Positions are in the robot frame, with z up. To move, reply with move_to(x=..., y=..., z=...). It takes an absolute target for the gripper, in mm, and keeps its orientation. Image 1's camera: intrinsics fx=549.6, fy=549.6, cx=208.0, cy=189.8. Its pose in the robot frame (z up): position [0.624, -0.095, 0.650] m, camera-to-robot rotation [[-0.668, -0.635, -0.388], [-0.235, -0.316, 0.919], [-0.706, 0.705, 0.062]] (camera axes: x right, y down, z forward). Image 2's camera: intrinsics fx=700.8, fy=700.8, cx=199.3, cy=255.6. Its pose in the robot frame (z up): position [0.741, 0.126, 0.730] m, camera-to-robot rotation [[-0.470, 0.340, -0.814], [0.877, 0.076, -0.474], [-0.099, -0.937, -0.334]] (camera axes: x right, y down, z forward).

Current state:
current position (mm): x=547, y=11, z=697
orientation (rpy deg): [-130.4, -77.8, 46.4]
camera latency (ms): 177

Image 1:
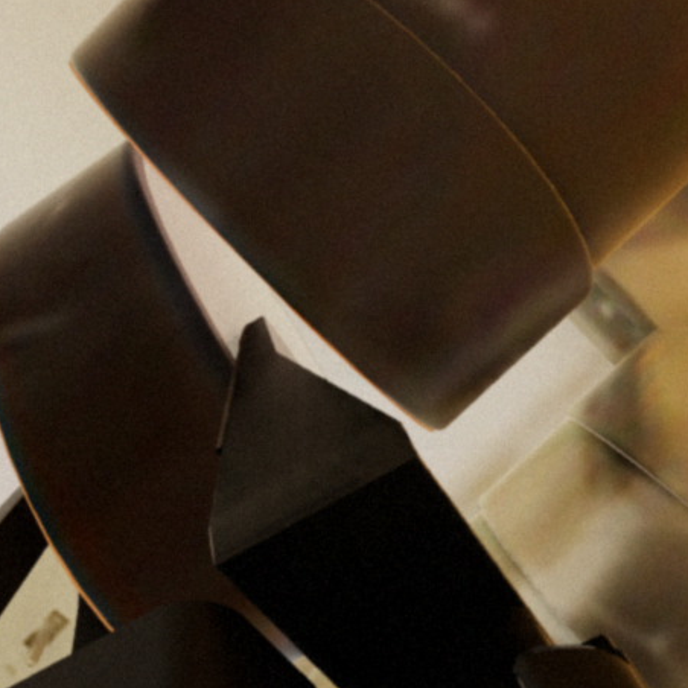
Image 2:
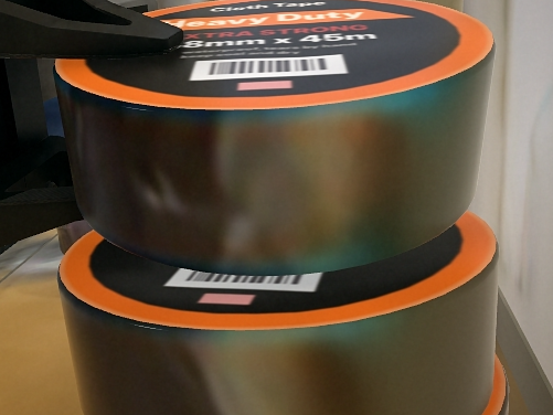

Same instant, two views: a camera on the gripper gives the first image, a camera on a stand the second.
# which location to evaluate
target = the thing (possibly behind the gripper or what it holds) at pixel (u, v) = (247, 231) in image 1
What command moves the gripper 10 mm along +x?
move_to(x=557, y=11, z=697)
